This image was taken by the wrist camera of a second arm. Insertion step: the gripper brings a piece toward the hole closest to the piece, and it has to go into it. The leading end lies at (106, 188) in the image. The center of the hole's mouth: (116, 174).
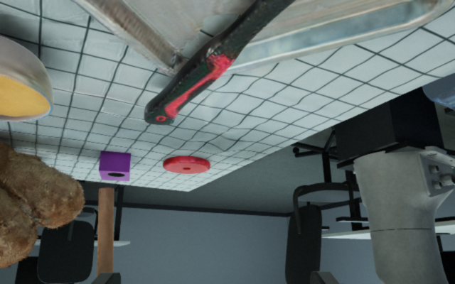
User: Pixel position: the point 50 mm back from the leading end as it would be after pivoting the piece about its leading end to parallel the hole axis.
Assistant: (103, 215)
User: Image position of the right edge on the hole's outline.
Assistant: (124, 175)
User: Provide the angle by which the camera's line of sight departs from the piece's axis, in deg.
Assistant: 82 degrees
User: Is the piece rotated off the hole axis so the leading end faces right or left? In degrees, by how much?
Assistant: Left, 5 degrees
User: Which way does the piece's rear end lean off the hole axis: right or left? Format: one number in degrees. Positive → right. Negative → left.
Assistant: 5
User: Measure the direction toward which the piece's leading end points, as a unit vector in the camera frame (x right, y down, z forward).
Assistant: [-0.07, -0.97, 0.25]
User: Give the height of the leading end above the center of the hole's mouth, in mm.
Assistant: 25.3 mm
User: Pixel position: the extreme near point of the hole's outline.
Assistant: (116, 172)
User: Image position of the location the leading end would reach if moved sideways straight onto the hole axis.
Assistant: (115, 187)
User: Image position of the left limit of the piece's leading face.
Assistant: (98, 188)
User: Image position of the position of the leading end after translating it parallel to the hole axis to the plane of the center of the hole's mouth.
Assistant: (107, 175)
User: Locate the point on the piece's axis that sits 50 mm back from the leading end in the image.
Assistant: (106, 215)
